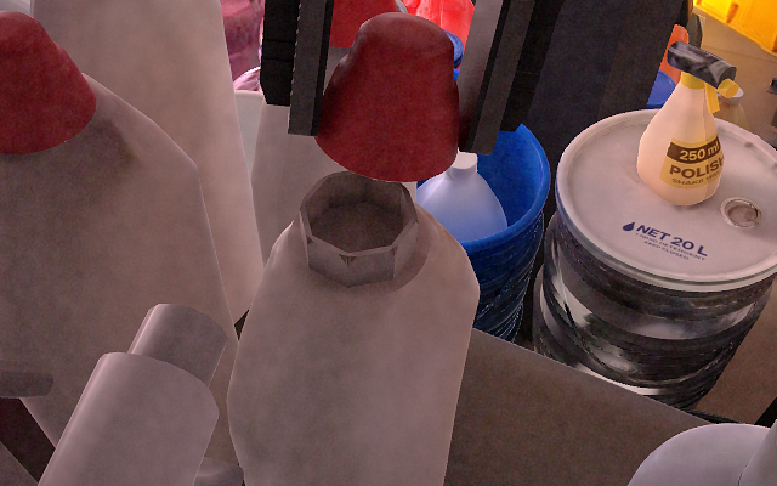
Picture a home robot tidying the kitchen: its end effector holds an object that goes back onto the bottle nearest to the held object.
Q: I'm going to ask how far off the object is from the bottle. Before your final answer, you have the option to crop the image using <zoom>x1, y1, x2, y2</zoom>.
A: <zoom>190, 0, 540, 350</zoom>
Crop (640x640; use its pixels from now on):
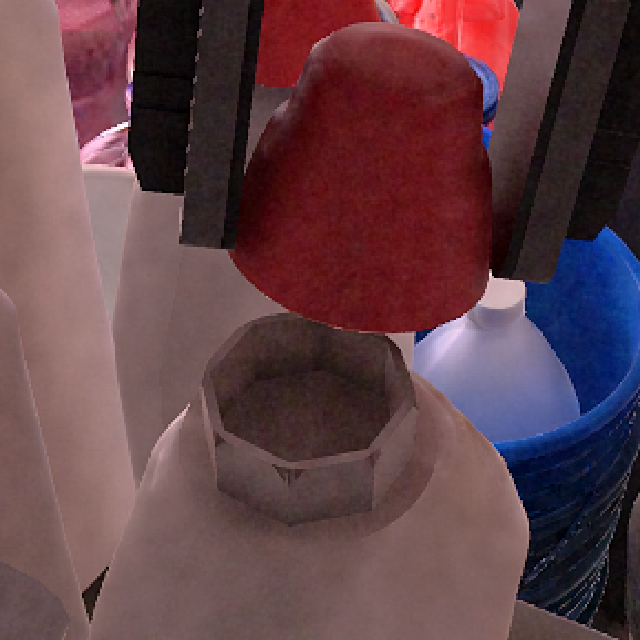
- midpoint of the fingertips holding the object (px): (368, 190)
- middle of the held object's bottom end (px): (356, 253)
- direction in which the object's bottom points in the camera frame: [-0.18, 0.73, 0.66]
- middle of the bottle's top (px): (307, 385)

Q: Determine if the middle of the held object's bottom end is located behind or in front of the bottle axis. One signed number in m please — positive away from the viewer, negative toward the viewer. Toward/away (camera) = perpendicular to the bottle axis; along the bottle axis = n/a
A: 0.0138

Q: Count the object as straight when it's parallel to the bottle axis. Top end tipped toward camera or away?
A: away
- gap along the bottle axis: 0.0102 m

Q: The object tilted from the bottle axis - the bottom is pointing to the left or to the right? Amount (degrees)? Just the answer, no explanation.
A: 10 degrees left

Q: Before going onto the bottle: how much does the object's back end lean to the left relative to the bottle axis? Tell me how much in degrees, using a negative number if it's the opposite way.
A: -10
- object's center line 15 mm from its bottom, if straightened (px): (358, 162)
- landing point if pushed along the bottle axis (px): (355, 309)
